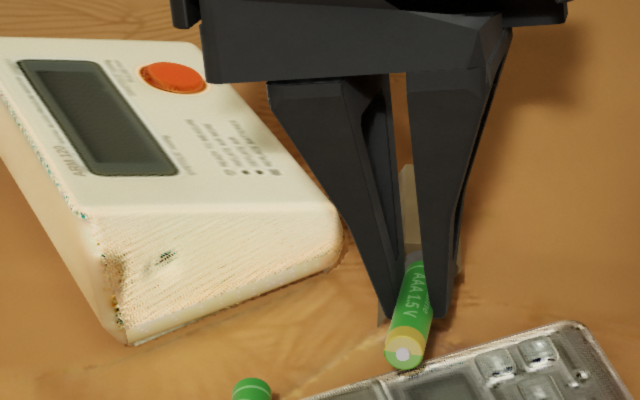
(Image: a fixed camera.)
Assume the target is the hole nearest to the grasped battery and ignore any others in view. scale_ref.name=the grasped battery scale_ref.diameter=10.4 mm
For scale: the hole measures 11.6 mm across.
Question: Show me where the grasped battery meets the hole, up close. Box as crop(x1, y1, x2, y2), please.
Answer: crop(330, 160, 540, 370)
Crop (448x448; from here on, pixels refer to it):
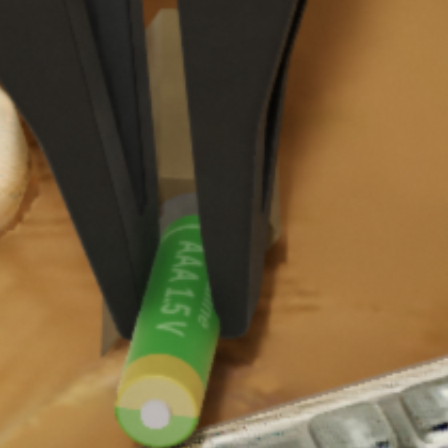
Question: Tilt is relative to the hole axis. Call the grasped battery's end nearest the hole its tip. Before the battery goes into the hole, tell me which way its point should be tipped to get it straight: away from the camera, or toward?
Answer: Toward
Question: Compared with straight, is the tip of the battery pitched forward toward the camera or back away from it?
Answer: The tip is pitched back away from the camera.
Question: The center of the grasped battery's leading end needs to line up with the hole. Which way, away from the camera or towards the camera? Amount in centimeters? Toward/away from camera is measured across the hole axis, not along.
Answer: Away, 0.36 cm
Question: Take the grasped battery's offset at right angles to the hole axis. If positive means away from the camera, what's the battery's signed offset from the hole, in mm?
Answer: -3.6 mm
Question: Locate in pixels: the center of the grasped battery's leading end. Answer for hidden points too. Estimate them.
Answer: (198, 248)
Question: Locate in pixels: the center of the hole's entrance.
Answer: (199, 234)
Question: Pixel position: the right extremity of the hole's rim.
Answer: (243, 234)
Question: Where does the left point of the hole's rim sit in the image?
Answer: (155, 234)
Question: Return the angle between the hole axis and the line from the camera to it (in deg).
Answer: 37°
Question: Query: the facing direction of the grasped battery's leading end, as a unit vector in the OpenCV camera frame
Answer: [0.17, -0.42, 0.89]
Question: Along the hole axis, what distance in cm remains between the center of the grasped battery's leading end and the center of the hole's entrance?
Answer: 0.76 cm
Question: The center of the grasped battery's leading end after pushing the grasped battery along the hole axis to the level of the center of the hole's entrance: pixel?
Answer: (198, 213)
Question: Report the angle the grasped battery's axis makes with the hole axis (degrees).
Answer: 12°
